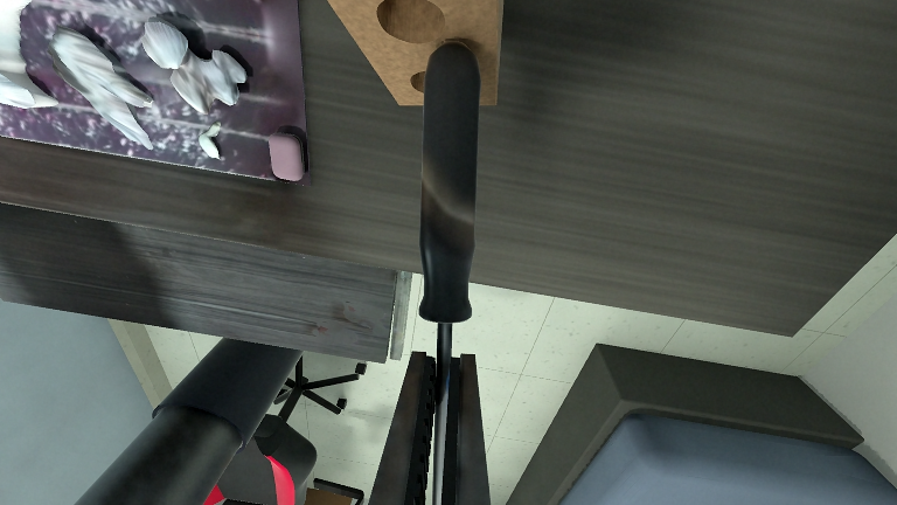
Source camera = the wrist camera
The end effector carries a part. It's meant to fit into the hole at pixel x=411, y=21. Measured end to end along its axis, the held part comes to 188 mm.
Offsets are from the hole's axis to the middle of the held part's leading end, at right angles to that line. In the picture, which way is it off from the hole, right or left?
right
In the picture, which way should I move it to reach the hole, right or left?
left
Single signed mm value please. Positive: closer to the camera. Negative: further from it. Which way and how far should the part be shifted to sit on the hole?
8.9
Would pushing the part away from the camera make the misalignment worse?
Yes
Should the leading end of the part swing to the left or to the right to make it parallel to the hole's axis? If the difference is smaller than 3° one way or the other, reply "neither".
neither
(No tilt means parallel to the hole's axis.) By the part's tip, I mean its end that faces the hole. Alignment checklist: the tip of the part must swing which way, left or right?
right
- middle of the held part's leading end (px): (453, 47)
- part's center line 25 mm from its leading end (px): (451, 125)
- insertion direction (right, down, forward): [0.06, -1.00, -0.04]
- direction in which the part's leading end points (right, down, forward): [0.03, -1.00, -0.04]
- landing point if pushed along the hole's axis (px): (453, 46)
